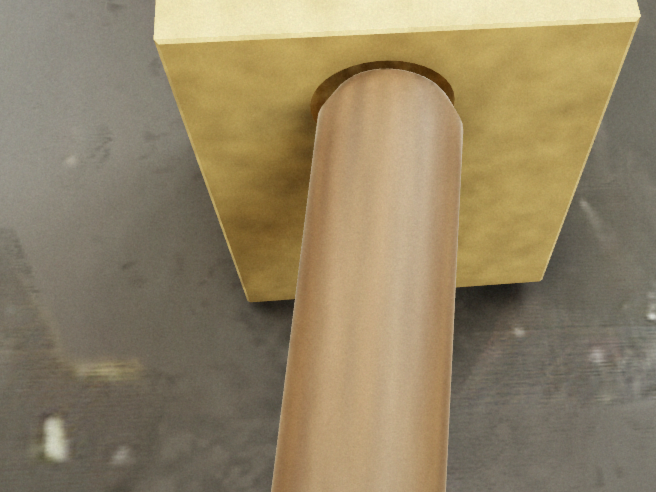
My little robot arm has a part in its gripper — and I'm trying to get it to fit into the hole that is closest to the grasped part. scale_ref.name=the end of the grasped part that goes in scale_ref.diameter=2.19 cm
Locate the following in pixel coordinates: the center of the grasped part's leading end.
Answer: (392, 101)

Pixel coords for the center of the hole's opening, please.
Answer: (382, 105)

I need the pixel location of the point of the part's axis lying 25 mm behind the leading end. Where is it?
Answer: (379, 246)

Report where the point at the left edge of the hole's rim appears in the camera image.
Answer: (310, 111)

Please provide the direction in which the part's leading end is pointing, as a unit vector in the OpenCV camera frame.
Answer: [0.05, -0.88, 0.48]

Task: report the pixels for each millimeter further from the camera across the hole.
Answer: 3.7

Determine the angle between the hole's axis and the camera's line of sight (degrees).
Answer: 55

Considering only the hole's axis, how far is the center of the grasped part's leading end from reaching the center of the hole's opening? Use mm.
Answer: 2.1 mm

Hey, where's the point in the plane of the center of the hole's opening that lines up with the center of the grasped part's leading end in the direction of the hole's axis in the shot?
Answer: (391, 90)

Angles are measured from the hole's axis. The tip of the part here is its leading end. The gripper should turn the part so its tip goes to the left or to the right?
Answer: So the tip goes to the left.

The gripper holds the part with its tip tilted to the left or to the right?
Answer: The tip is tilted to the right.

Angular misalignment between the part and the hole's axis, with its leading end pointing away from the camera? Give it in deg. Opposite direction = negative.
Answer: +1

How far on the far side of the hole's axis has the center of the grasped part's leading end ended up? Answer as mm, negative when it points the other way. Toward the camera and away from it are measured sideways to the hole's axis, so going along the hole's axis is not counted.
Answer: -3.9

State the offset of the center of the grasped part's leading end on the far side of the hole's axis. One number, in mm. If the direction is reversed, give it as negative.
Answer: -3.9
